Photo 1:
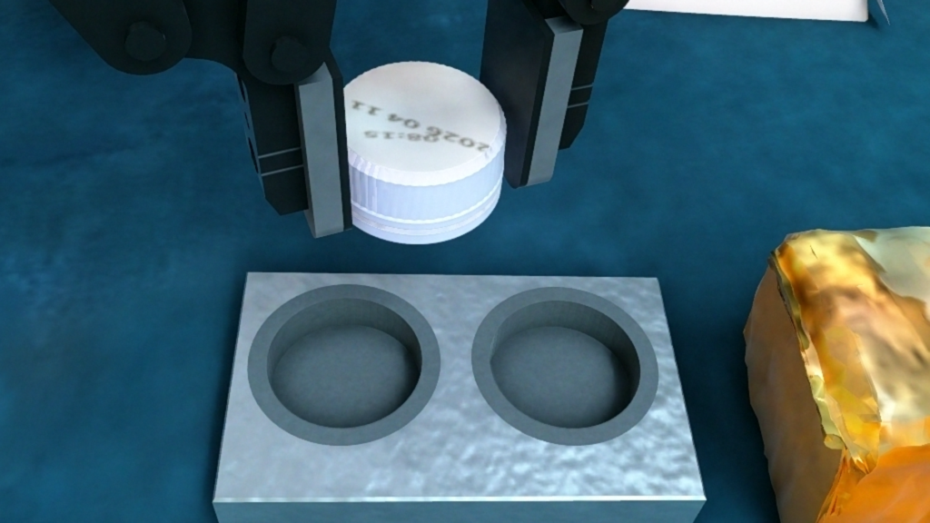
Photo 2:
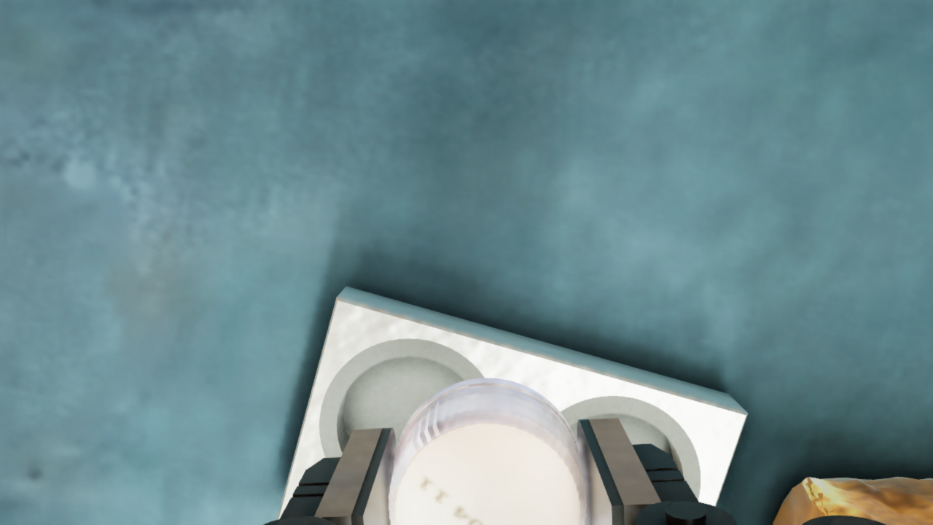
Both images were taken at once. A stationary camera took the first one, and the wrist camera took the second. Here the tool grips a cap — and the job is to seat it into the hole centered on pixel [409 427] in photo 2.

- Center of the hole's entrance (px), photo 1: [345, 359]
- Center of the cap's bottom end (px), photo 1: [415, 180]
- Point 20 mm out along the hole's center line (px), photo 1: [341, 304]
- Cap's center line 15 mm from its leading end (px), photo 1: [417, 121]
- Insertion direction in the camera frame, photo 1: [-0.07, 0.64, 0.77]
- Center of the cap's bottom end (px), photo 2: [487, 466]
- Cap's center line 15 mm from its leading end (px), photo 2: [488, 502]
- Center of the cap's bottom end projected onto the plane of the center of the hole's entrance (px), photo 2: [483, 395]
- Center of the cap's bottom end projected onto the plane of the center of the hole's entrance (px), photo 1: [410, 315]

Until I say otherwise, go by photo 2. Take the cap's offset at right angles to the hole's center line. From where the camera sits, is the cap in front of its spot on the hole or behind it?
in front

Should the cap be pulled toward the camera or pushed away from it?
pushed

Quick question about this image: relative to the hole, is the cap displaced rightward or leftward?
It's displaced rightward.

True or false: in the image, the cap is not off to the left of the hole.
True
